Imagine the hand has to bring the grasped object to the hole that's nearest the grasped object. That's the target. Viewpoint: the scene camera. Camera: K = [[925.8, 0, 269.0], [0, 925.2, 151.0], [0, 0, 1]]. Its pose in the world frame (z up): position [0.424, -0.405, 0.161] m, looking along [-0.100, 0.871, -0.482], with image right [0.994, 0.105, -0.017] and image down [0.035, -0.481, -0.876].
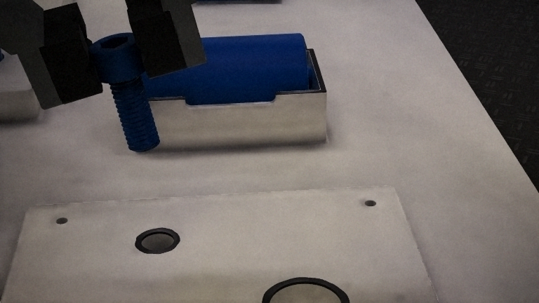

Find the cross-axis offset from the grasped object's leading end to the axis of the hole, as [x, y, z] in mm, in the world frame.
[-1.2, 8.7, 0.0]
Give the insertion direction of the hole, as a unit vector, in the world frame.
[0.00, 0.00, -1.00]
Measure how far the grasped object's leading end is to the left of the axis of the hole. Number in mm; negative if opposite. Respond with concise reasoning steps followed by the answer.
Lower end at (144, 145), hole at (157, 240)
Gap along the axis ≈ 35.0 mm
Pushed straight in, it lands at (155, 259)
Its miss has a component of 4.0 px to the left
Scale that way ≈ 3.68 px/mm
Offset = 4.0 / 3.68 = 1.1 mm
Final answer: 1.1
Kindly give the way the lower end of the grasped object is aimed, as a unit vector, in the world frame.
[0.18, 0.00, -0.98]
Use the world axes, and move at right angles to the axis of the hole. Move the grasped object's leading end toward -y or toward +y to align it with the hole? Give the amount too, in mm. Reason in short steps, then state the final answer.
Move to the right ≈ 1.1 mm, along [0.97, 0.26, 0.00]
Move further from the camera ≈ 8.7 mm, along [-0.26, 0.97, 0.00]
y: 1.1 × 0.26 + 8.7 × 0.97 = 8.7 mm
Final answer: +y, 8.7 mm
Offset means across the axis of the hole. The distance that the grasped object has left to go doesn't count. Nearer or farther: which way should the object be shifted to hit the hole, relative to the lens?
Farther
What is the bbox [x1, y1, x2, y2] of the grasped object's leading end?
[128, 137, 160, 153]
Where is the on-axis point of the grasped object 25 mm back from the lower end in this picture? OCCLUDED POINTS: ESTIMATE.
(117, 54)
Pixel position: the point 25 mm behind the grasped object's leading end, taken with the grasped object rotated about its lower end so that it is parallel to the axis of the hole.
(135, 52)
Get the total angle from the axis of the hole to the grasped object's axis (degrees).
10°
